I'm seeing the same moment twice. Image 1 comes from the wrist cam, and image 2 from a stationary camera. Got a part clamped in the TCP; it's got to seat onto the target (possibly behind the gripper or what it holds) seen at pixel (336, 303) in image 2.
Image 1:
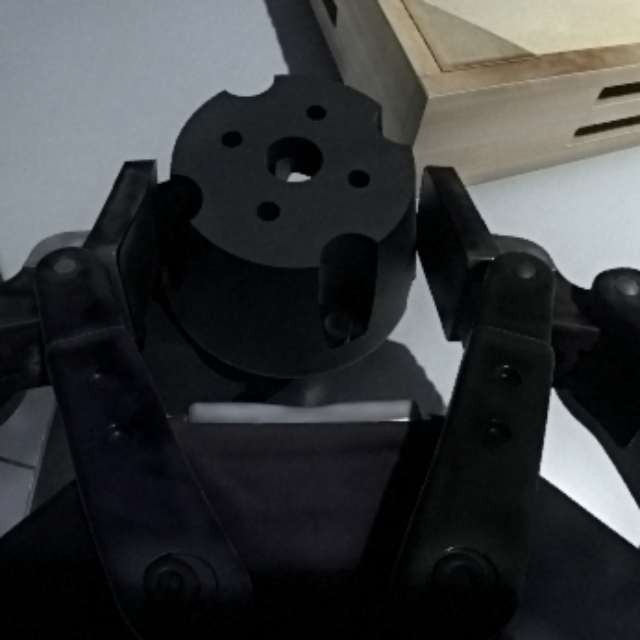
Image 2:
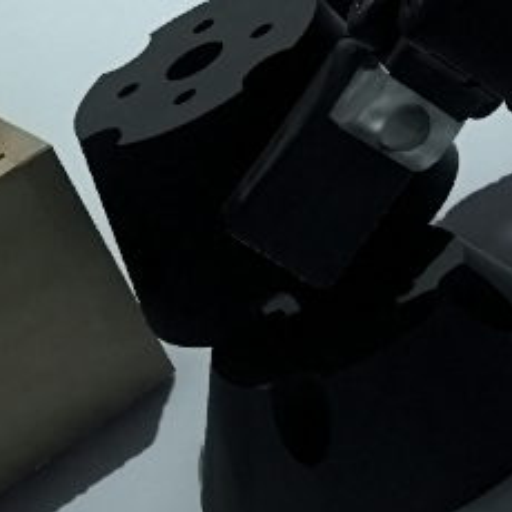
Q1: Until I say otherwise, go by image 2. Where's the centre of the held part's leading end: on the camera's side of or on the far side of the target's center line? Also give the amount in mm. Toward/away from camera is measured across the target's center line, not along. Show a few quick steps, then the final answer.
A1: Image 2: bottom at (301, 233), target at (336, 303)
Image 1: bottom at (289, 255), target at (187, 254)
Let g be the gap along the axis, d the offset away from image 2's camera, and s the offset to the right in image 2
s ≈ 0.1 mm
In image 2 it looks 13.9 mm out along the axis: 0.9 g + 0.43 d = 13.9
In image 1 it looks 23.6 mm across the axis (right is positive): 0.92 d - 0.4 s = 23.6
Solving: g = 3.2 mm, d = 25.7 mm
So: far side, 25.7 mm
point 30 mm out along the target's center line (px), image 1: (166, 192)
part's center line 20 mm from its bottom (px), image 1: (291, 209)
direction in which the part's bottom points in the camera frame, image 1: [-0.06, 0.59, 0.81]
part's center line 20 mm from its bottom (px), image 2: (244, 142)
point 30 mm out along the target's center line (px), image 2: (261, 157)
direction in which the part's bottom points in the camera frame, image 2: [0.44, 0.75, 0.50]
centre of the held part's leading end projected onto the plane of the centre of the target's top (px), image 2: (308, 247)
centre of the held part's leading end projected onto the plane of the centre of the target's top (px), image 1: (289, 260)

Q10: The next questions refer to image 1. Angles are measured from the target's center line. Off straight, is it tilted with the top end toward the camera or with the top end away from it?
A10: Top away

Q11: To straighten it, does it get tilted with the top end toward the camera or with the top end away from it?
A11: Top toward
